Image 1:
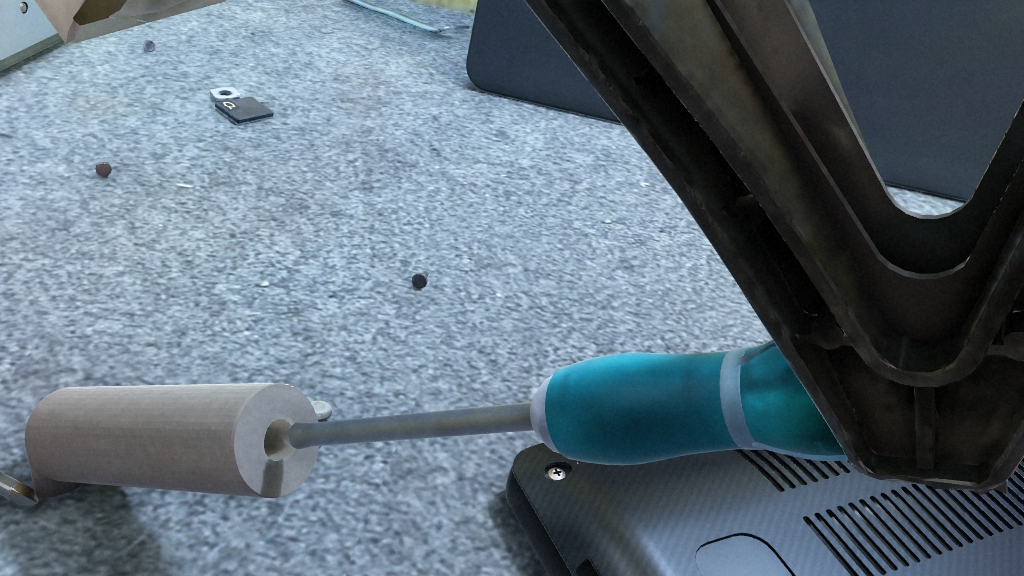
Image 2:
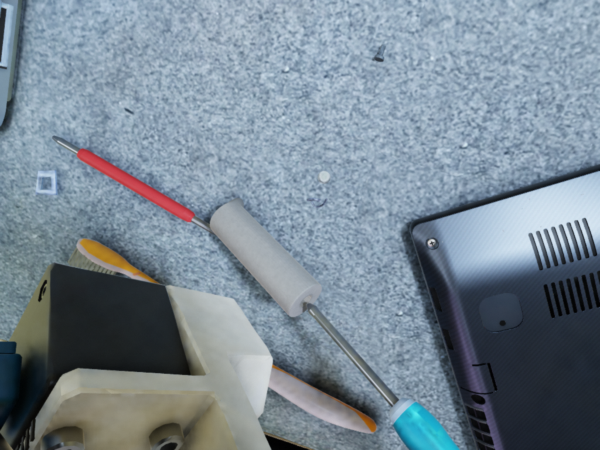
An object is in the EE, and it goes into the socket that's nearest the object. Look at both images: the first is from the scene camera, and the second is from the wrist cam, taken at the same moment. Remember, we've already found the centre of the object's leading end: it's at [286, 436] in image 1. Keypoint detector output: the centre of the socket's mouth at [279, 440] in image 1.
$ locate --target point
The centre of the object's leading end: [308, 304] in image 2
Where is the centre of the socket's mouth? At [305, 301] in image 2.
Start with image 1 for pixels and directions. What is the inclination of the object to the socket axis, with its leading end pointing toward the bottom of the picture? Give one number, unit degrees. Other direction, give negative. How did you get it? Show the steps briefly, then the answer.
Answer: Leading end at [286, 436]
50 mm back along its center line: [539, 410]
If it were straight, that would be at [547, 444]
The difference has a component of 32.8 px toward the top of the picture
At about 7.58 px/mm, that's 32.8 / 7.58 = 4.3 mm
Its tail end leans asin(4.3 / 50) = 5° that way, so its leading end points toward the bottom of the picture
Final answer: +5
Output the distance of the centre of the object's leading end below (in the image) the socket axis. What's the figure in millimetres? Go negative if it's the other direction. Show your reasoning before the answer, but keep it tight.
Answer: Leading end at [286, 436], socket at [279, 440]
Gap along the axis ≈ 2.1 mm
Pushed straight in, it lands at [277, 436]
Its miss has a component of 3.4 px toward the top of the picture
Scale that way ≈ 6.14 px/mm
Offset = 3.4 / 6.14 = 0.6 mm
Final answer: -0.6
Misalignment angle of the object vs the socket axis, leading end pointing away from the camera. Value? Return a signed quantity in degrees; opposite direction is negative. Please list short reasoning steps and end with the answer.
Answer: If it were straight, the object would be seen about 43° from end-on
It's seen about 41° from end-on
Its tail end leans 43 - 41 = 2° nearer to the camera, so its leading end points further from the camera
Final answer: +2
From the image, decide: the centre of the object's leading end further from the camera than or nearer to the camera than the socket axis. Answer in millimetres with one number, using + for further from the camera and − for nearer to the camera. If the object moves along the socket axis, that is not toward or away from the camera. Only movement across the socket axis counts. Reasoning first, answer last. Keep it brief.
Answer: Image 1: leading end at [286, 436], socket at [279, 440]
Image 2: leading end at [308, 304], socket at [305, 301]
Let g be the gap along the axis, d the offset away from image 1's camera, and s the offset downward in image 1
s ≈ -0.6 mm
In image 1 it looks 1.1 mm out along the axis: 0.67 g + 0.74 d = 1.1
In image 2 it looks -0.3 mm across the axis (right is positive): 0.98 d - 0.18 s = -0.3
Solving: g = 2.1 mm, d = -0.4 mm
Final answer: -0.4
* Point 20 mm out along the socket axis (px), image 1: [369, 442]
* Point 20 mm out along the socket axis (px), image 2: [338, 335]
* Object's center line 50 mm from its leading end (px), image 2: [395, 400]
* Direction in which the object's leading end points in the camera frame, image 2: [-0.61, -0.57, 0.55]
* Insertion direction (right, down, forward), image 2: [-0.65, -0.60, 0.47]
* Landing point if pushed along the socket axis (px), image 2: [305, 301]
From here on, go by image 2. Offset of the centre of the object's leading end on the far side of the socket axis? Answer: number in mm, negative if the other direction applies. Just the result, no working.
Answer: -0.6
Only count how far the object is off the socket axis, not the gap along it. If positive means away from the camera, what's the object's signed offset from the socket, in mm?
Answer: -0.6 mm
